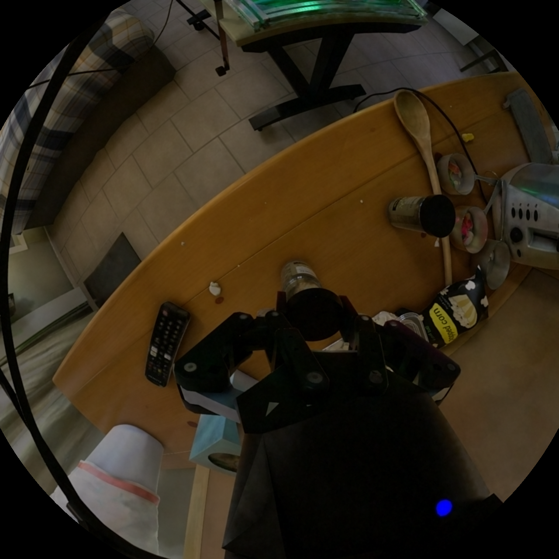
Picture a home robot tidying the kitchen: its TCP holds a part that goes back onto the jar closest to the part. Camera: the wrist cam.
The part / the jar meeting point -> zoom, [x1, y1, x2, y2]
[260, 250, 370, 360]
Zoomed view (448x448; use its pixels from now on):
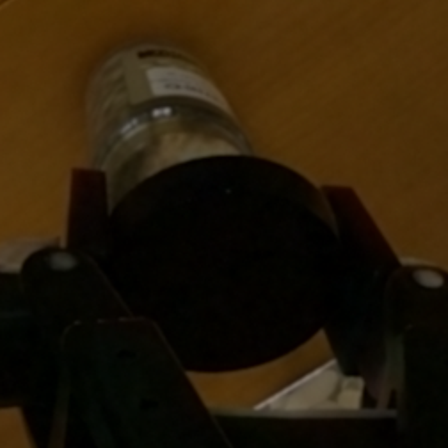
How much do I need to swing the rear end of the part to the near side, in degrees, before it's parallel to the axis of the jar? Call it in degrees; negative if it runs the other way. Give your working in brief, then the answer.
If it were straight, the part would be seen about 28° from end-on
It's seen about 42° from end-on
Its rear end leans 42 - 28 = 14° to the far side, so its leading end points to the near side
So: +14
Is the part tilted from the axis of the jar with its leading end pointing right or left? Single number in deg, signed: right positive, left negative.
+7
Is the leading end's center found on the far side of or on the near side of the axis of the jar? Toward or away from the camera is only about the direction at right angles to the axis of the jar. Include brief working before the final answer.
Leading end at (218, 251), jar at (181, 211)
Gap along the axis ≈ 30.7 mm
Pushed straight on, it lands at (196, 188)
Its miss has a component of 17.8 px to the near side
Scale that way ≈ 4.28 px/mm
Offset = 17.8 / 4.28 = 4.2 mm
So: Near side
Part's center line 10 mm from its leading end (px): (224, 289)
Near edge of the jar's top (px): (156, 136)
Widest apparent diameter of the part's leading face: 239 px
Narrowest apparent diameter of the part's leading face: 179 px
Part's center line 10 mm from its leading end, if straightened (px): (228, 277)
